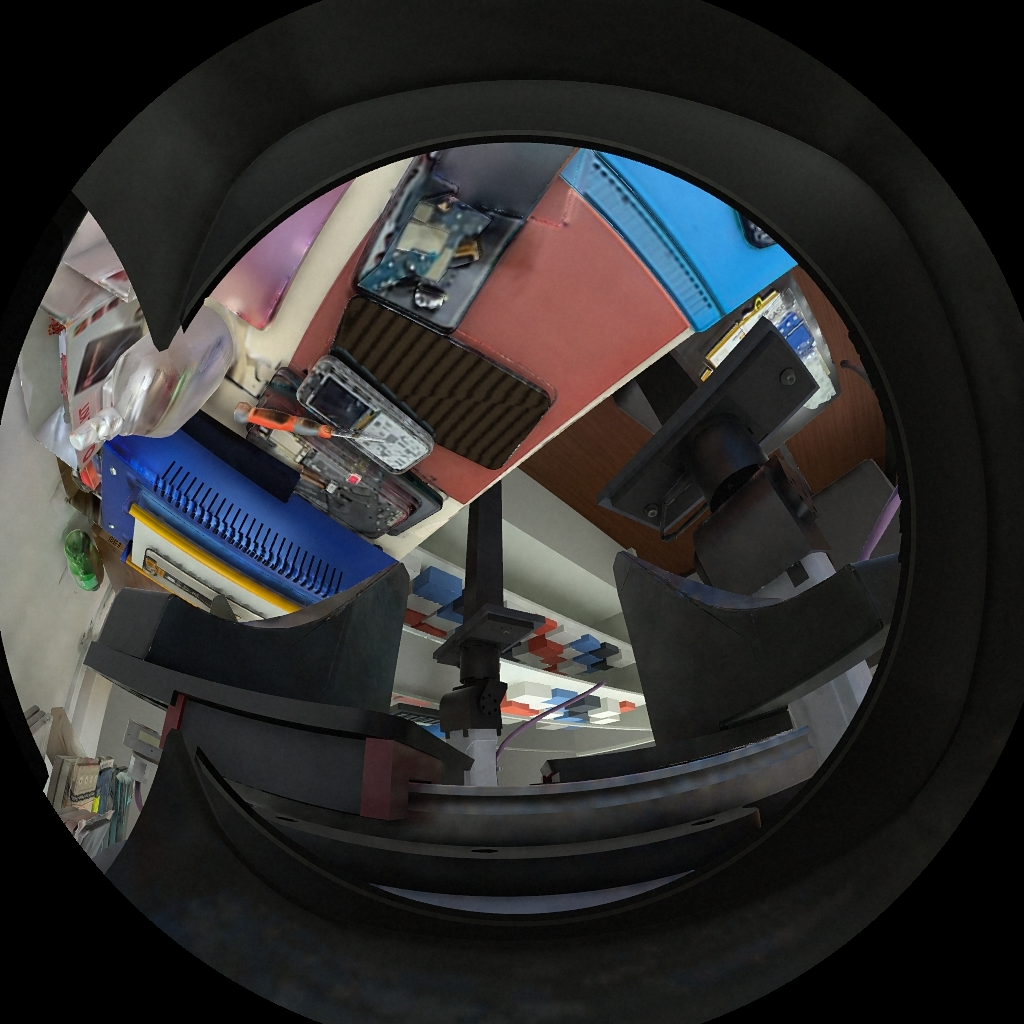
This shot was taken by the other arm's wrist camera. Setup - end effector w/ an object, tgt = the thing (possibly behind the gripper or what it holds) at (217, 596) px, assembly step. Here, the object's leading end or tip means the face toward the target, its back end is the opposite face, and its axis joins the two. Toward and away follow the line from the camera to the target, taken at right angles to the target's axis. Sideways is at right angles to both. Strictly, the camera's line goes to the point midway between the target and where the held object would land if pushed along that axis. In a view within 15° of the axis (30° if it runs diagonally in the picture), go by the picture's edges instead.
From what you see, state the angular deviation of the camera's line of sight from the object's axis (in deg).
72 degrees
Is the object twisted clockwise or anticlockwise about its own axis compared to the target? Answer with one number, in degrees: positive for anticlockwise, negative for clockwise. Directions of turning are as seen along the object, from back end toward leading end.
-1
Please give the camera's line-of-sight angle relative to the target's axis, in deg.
70 degrees
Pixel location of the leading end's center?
(208, 599)
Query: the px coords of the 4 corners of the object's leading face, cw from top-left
(146, 545), (286, 628), (262, 639), (141, 568)
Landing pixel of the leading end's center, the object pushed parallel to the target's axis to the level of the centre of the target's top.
(209, 597)
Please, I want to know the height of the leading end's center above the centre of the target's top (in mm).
3.0 mm
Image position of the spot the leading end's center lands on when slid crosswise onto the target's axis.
(216, 599)
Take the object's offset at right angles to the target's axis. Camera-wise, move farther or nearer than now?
Nearer
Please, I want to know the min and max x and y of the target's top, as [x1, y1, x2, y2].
[128, 514, 326, 648]
